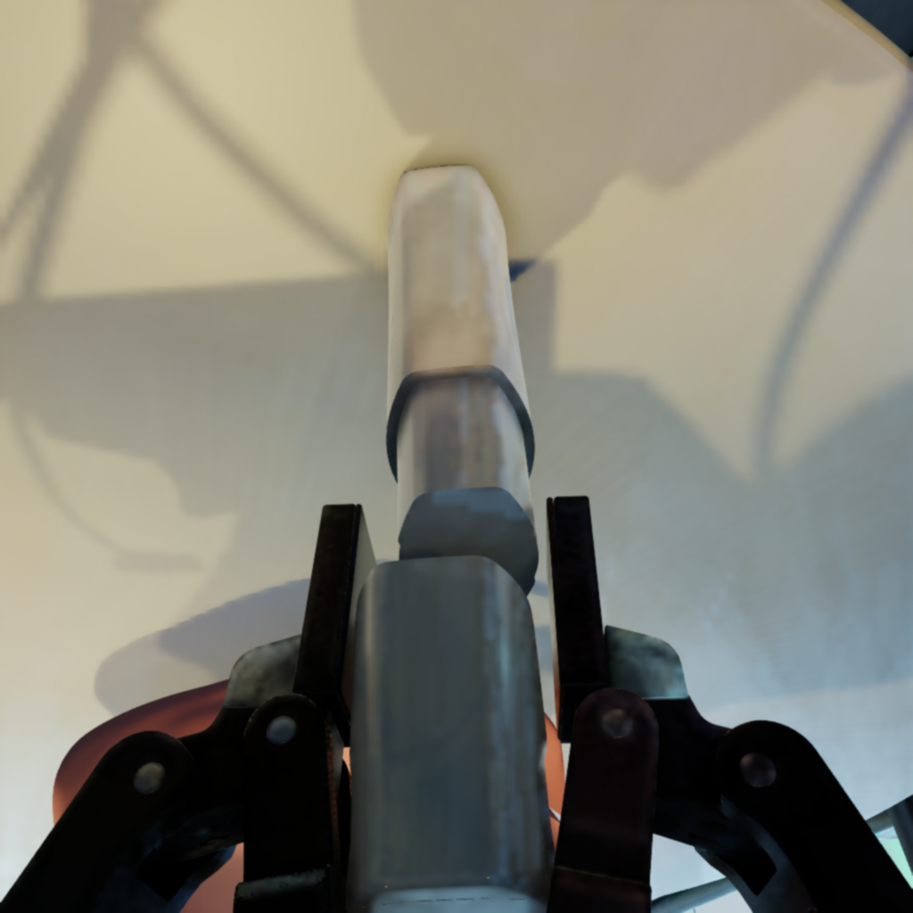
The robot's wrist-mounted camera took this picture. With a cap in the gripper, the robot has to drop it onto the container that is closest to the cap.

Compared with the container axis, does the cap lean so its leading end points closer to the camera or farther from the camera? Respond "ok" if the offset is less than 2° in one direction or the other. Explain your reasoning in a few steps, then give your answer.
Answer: Leading end at [445, 622]
30 mm back along its center line: [451, 811]
If it were straight, that would be at [452, 805]
The difference has a component of 7.3 px farther from the camera
At about 2.41 px/mm, that's 7.3 / 2.41 = 3.0 mm
Its back end leans asin(3.0 / 30) = 6° that way, so its leading end points closer to the camera
=> Closer
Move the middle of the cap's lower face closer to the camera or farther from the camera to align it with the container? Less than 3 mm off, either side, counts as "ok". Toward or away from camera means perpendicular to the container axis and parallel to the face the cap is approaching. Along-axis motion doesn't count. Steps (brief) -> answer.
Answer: Leading end at [445, 622], container at [468, 562]
Gap along the axis ≈ 10.8 mm
Pushed straight on, it lands at [443, 568]
Its miss has a component of 4.5 px farther from the camera
Scale that way ≈ 3.23 px/mm
Offset = 4.5 / 3.23 = 1.4 mm
=> ok
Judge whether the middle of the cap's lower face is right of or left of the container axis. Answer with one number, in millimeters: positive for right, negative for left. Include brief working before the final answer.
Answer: Leading end at [445, 622], container at [468, 562]
Gap along the axis ≈ 10.8 mm
Pushed straight on, it lands at [443, 568]
Its miss has a component of 24.9 px left
Scale that way ≈ 5.67 px/mm
Offset = 24.9 / 5.67 = 4.4 mm
=> -4.4
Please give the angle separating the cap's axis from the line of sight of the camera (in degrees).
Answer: 65
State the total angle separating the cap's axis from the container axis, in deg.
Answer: 6
